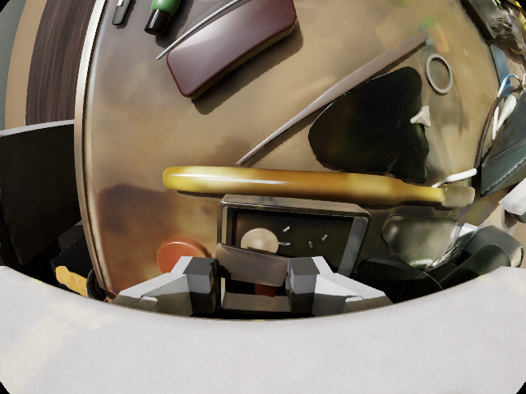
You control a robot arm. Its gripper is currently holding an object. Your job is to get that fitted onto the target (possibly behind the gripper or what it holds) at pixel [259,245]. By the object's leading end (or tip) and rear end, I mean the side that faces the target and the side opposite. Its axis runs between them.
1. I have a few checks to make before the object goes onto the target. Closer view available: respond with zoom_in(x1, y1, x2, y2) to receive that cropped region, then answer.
zoom_in(180, 190, 300, 310)
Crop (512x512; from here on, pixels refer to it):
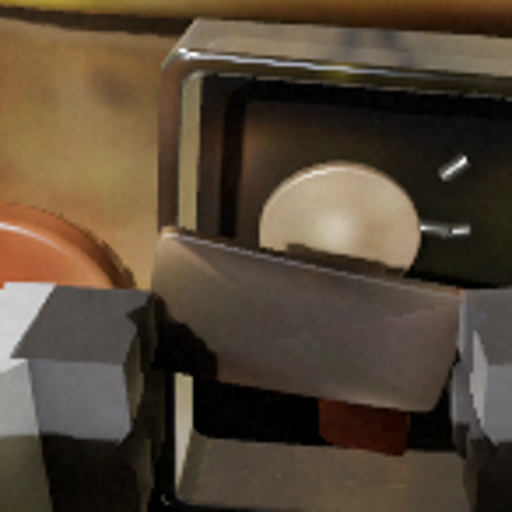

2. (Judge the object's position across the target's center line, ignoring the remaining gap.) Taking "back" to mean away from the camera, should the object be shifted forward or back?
back

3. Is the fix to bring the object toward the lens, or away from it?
Away from the lens, 5.7 mm.

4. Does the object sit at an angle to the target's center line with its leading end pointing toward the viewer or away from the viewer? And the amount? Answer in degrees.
away, 3 degrees

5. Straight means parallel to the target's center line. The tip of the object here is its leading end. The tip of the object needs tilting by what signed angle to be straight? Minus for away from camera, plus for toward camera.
+3°
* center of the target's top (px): [340, 238]
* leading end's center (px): [306, 320]
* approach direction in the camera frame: [-0.03, -0.34, 0.94]
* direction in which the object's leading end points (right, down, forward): [-0.04, -0.28, 0.96]
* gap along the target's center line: 24.1 mm
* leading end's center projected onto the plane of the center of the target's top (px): [309, 199]
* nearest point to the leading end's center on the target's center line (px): [344, 363]
